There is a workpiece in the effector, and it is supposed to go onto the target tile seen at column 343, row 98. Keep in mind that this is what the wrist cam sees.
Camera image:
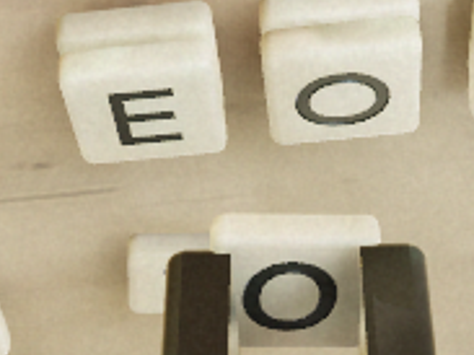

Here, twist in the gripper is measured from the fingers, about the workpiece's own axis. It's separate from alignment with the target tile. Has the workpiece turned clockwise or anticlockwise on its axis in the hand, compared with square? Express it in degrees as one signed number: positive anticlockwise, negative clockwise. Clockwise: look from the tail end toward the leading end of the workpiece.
-6
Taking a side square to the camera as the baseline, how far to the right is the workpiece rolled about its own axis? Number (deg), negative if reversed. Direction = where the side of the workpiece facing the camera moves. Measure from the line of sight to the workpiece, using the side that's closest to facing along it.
7
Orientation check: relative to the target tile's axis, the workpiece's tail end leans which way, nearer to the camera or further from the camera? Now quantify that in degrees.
Nearer, 14 degrees
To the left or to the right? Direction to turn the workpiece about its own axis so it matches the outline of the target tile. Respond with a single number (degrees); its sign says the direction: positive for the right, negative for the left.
-8
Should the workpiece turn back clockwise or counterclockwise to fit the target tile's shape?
counterclockwise
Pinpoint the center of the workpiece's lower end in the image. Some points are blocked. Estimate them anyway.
(289, 270)
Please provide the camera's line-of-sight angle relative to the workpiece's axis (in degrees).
47 degrees
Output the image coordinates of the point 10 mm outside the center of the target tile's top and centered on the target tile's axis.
(350, 166)
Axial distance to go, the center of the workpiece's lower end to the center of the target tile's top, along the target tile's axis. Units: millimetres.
23.2 mm
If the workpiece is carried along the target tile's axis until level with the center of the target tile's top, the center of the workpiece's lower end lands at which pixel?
(277, 107)
